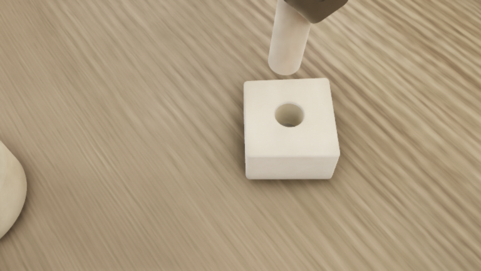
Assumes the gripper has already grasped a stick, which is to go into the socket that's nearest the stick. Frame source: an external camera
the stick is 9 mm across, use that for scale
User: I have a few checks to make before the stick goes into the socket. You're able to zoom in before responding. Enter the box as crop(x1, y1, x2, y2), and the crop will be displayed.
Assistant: crop(190, 0, 370, 180)
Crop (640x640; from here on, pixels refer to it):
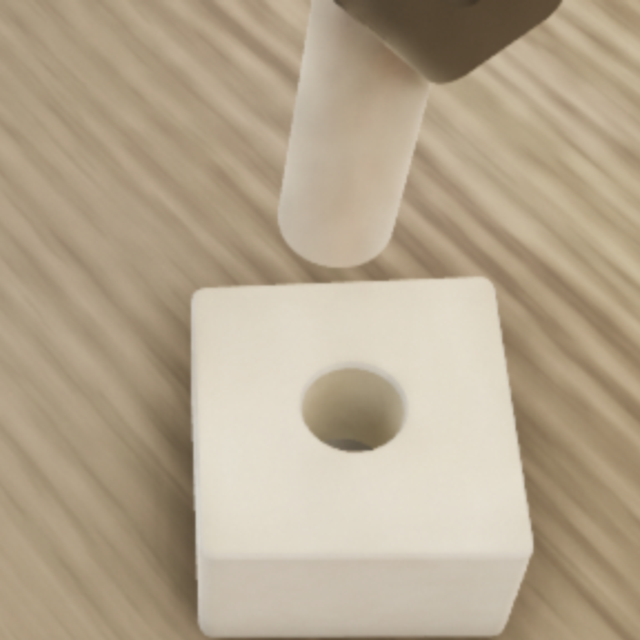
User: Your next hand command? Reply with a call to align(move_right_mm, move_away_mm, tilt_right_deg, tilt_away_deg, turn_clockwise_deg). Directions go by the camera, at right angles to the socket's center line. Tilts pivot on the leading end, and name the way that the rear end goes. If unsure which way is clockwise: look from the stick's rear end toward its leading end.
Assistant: align(3.5, -0.2, -4, 2, 0)
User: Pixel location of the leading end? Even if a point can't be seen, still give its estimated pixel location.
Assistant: (334,223)
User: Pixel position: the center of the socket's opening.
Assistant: (353,404)
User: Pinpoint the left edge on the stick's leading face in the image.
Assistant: (277,214)
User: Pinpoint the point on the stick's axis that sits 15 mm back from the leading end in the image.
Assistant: (362,90)
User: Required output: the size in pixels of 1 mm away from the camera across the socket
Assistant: 9.2
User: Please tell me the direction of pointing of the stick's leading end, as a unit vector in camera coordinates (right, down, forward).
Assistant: [-0.05, 0.48, 0.88]
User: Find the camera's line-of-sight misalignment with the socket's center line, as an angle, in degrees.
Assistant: 34 degrees
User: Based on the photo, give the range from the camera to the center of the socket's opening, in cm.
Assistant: 14.8 cm
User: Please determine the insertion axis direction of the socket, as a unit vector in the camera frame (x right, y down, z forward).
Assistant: [0.01, 0.52, 0.85]
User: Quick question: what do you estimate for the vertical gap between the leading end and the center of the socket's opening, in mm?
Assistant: 24 mm
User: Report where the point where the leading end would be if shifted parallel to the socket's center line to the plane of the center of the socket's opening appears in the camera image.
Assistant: (315,397)
